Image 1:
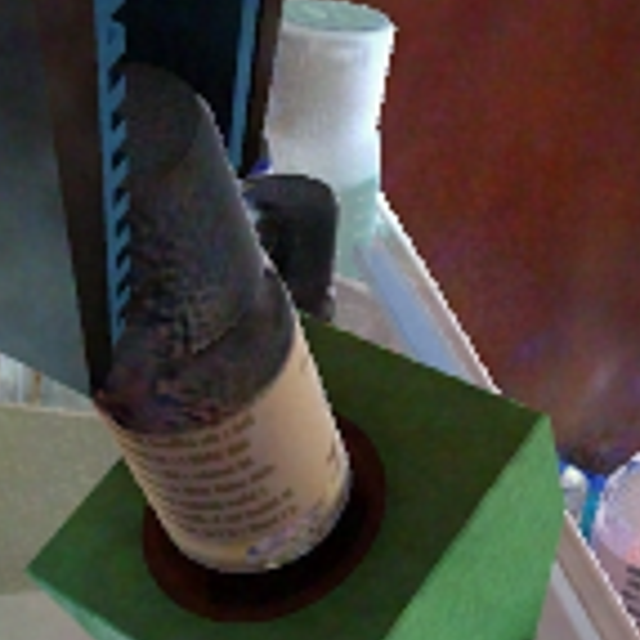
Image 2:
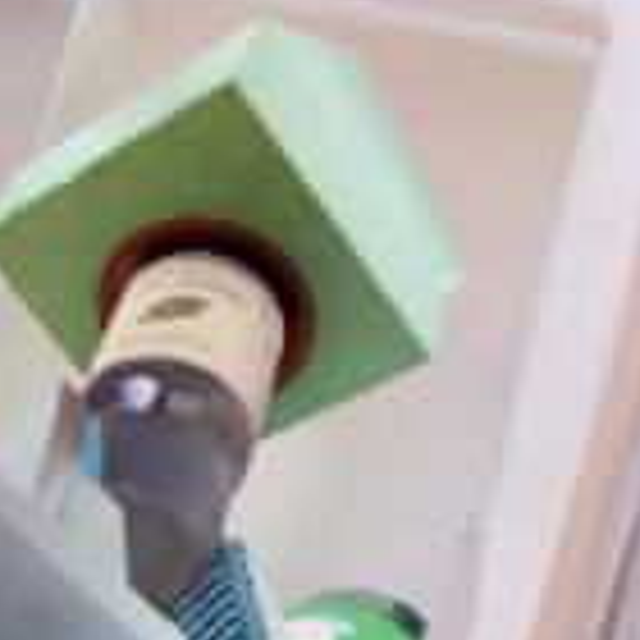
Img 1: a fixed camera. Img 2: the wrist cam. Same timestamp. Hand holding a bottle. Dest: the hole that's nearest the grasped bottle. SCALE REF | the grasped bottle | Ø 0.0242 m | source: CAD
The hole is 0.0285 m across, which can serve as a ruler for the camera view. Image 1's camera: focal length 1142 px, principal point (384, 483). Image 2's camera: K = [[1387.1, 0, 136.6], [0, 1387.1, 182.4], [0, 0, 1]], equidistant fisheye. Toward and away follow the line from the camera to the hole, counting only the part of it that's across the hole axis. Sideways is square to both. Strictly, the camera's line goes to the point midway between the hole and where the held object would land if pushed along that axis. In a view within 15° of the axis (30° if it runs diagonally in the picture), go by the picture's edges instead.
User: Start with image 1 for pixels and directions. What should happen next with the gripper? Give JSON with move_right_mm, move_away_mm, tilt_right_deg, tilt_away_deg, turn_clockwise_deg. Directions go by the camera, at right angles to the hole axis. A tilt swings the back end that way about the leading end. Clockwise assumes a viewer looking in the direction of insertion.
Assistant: {"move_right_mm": -0.5, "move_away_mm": 0.2, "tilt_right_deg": -4, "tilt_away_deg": 3, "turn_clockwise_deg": 0}
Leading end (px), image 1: (257, 493)
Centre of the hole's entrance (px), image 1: (261, 506)
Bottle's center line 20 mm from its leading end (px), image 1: (214, 400)
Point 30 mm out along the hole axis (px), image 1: (173, 363)
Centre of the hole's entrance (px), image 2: (205, 316)
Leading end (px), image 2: (201, 324)
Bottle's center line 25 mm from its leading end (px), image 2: (171, 411)
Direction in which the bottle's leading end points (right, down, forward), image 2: [0.20, -0.36, 0.91]
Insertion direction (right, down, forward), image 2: [0.24, -0.43, 0.87]
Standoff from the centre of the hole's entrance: 3.1 mm
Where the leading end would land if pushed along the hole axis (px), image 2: (205, 313)
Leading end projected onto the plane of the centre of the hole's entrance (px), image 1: (265, 505)
